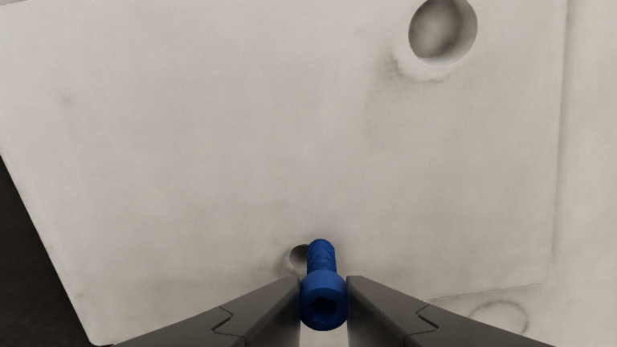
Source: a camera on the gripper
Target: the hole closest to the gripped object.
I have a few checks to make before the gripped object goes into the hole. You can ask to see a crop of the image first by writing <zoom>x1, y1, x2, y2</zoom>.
<zoom>250, 170, 410, 330</zoom>
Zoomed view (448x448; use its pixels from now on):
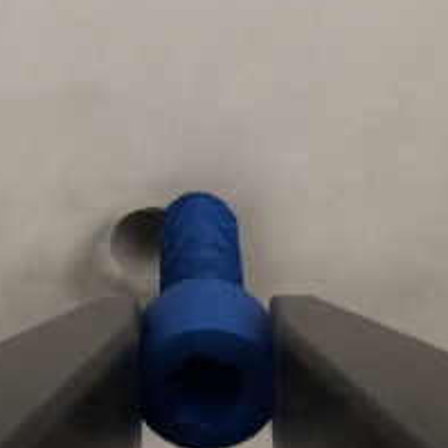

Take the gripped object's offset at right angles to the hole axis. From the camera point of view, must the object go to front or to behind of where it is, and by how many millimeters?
To behind, 3.1 mm

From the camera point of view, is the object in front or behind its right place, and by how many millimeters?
In front, 3.1 mm

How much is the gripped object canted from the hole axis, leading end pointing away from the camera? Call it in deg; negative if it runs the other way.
3.8

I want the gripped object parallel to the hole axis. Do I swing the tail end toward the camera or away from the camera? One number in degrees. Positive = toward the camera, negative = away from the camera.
-3.8

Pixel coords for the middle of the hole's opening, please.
[152, 244]

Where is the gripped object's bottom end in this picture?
[198, 226]

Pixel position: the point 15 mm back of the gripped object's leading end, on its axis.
[202, 305]

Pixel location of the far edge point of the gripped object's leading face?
[199, 260]

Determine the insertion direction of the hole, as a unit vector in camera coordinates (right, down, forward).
[-0.01, -0.40, 0.92]

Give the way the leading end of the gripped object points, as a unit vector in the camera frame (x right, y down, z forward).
[0.00, -0.34, 0.94]

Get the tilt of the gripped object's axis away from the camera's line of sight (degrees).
29.8

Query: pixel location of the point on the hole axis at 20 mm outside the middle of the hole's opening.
[153, 367]

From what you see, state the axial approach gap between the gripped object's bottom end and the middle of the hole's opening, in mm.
1.5

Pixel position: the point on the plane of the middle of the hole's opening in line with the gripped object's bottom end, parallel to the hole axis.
[198, 218]

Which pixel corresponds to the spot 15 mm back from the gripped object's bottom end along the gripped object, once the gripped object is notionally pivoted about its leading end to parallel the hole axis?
[204, 314]
